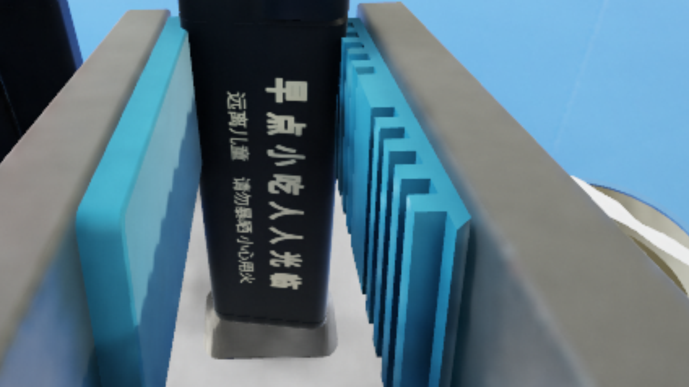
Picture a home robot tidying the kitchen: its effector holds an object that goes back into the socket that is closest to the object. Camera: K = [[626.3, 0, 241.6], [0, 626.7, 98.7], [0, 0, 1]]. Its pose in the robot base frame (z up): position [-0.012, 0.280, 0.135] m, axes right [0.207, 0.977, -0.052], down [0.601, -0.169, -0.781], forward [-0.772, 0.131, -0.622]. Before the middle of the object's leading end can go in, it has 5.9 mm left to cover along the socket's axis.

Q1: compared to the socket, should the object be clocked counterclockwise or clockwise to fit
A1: counterclockwise
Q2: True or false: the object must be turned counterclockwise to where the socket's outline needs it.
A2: True
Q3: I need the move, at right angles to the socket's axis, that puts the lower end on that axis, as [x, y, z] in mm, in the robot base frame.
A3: [0.0, -0.4, 0.0]
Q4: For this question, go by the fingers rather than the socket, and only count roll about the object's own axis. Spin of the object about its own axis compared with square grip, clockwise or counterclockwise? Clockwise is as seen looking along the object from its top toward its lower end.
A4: clockwise
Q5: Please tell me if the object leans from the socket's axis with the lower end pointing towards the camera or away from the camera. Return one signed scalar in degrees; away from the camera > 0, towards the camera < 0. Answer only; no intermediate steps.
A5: -1
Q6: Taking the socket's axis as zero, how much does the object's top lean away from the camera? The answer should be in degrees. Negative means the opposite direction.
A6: 1
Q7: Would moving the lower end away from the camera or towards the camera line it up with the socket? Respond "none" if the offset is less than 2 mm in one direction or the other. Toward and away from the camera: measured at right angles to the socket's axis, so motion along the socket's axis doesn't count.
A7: none
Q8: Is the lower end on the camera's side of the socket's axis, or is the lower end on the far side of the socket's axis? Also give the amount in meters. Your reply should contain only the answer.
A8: 0.0001 m to the far side
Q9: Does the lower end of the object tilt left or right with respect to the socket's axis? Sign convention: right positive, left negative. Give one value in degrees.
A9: -1
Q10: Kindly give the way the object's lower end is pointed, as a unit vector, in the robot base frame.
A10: [0.01, -0.01, -1.00]
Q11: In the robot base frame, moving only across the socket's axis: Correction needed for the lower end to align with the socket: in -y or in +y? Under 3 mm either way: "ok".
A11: ok
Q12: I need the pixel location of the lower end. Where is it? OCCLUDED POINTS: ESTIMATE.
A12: (271, 301)
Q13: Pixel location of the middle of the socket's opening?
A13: (269, 319)
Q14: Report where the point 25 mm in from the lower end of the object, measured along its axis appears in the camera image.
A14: (269, 207)
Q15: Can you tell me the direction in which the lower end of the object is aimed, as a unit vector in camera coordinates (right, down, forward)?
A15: [0.04, 0.79, 0.61]
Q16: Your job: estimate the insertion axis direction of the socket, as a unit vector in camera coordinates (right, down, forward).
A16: [0.05, 0.78, 0.62]
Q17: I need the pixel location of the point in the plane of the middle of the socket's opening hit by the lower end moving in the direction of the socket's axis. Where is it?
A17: (272, 319)
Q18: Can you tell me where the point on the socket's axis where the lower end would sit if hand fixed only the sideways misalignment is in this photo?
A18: (268, 301)
